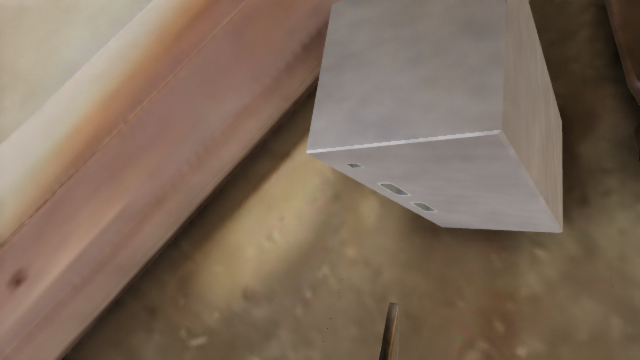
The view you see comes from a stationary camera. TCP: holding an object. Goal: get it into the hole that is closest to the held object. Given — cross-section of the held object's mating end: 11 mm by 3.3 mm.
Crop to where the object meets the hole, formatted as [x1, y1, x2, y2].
[230, 90, 500, 360]
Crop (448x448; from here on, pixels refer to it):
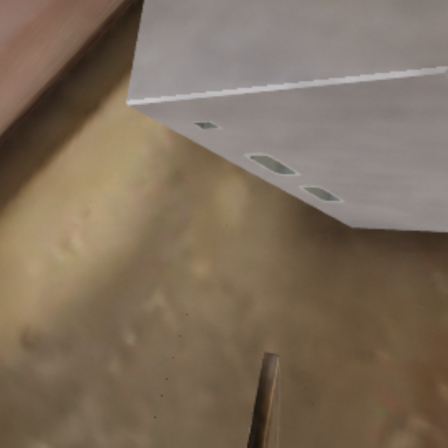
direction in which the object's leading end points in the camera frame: [0.16, -0.97, 0.18]
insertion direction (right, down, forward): [0.16, -0.96, 0.25]
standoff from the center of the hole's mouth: 29.8 mm
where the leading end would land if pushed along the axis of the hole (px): (292, 162)

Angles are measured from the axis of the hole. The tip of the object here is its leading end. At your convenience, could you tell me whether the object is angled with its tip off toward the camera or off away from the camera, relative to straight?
Toward

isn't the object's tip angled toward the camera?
yes

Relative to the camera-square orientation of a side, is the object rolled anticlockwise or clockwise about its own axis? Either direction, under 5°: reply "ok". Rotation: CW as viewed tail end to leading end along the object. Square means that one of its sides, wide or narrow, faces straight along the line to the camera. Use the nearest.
anticlockwise

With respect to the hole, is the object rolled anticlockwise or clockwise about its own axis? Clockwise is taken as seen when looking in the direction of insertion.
clockwise
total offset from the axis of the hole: 4.2 mm
